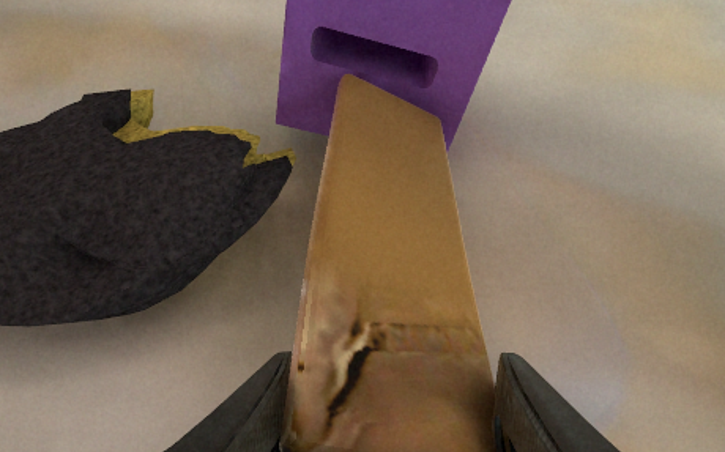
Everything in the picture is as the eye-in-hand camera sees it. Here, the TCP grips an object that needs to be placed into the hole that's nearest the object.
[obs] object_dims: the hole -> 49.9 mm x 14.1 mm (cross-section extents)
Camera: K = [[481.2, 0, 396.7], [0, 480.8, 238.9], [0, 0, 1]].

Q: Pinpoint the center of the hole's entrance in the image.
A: [374, 58]
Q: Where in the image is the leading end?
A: [390, 103]
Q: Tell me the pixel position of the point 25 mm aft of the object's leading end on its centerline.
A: [391, 133]
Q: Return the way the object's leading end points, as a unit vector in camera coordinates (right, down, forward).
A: [-0.03, -0.66, 0.75]
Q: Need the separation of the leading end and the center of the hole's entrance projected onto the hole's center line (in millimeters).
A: 5.0 mm
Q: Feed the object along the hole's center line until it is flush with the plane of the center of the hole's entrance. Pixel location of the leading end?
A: [391, 96]
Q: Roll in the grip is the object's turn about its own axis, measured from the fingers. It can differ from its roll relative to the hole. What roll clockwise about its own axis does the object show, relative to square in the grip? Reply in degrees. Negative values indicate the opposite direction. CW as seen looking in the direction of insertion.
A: 28
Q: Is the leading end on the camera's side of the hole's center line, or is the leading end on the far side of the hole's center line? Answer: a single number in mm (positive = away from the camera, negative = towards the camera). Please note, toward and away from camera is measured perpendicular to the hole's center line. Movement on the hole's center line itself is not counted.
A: 15.5
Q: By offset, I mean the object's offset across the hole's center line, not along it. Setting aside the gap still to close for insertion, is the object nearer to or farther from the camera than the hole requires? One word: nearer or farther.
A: farther
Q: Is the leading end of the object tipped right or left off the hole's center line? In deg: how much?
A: left, 3°
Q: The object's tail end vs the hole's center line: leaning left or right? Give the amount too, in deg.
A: right, 3°
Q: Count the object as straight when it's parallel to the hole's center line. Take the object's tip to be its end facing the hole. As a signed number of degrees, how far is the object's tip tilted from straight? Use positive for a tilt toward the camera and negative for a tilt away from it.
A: -6°
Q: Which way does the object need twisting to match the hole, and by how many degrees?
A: Counterclockwise, 13°
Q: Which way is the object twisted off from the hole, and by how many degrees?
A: Clockwise, 13°
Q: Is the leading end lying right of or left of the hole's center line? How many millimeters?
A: right, 8.0 mm
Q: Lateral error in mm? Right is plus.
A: 8.0 mm
